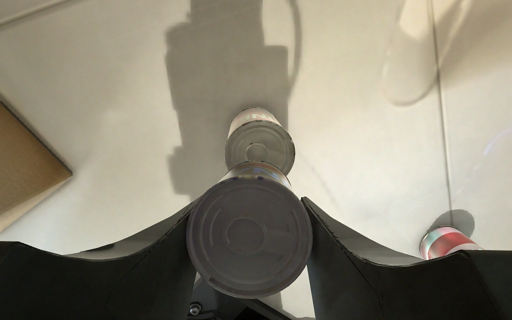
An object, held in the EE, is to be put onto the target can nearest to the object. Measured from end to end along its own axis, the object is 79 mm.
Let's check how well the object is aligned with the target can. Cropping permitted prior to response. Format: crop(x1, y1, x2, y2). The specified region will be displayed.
crop(100, 10, 410, 320)
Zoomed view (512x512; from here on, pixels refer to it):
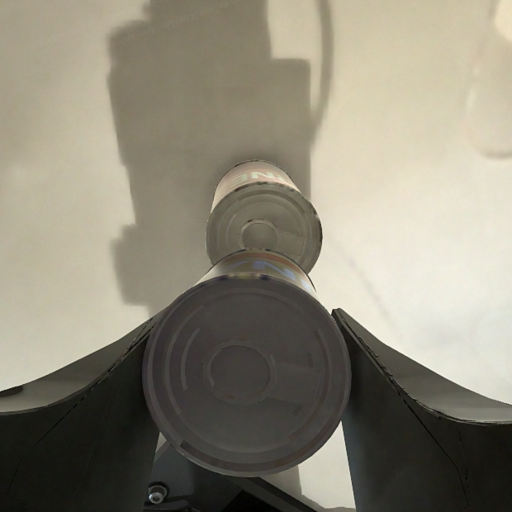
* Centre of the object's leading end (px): (256, 308)
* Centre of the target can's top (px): (264, 240)
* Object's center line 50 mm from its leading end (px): (251, 342)
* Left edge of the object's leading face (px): (196, 318)
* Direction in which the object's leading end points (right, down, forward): [0.03, -0.08, 1.00]
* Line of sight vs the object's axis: 13°
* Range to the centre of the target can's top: 19.5 cm
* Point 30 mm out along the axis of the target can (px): (269, 263)
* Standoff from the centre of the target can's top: 16.0 mm
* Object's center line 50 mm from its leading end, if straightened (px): (264, 376)
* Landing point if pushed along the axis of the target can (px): (254, 293)

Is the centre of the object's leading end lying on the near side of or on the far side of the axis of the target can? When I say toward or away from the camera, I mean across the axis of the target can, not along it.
Far side

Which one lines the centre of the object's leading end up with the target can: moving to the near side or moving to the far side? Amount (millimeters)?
Near side, 25.2 mm

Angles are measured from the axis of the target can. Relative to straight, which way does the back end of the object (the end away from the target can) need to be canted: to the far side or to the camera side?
Far side

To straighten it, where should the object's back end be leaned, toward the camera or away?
It should be leaned away from the camera.

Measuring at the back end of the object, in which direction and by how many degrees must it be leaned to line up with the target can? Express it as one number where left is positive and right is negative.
-3°

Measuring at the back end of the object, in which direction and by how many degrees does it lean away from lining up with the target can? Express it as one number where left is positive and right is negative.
+3°
